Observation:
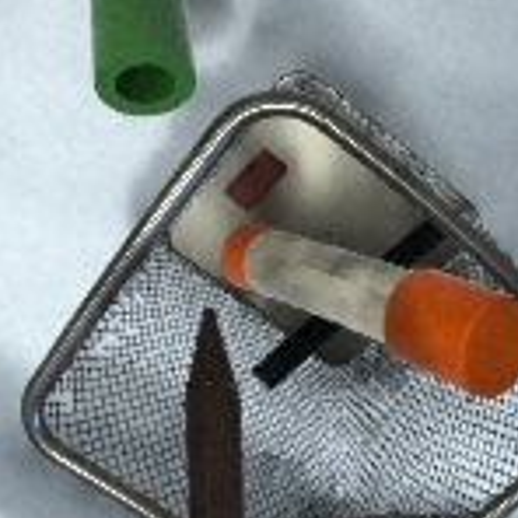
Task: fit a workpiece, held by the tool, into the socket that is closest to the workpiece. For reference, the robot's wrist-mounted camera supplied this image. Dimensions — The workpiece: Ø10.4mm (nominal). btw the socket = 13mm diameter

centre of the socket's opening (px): (145, 84)
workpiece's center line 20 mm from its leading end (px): (212, 409)
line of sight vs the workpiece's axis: 71°
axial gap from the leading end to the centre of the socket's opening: 61.6 mm
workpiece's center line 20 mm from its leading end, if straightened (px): (215, 402)
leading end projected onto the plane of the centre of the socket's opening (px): (185, 82)
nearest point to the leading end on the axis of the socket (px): (161, 310)

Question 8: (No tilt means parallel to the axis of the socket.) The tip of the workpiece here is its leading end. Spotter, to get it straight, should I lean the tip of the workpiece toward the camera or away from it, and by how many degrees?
Away from the camera, 12°
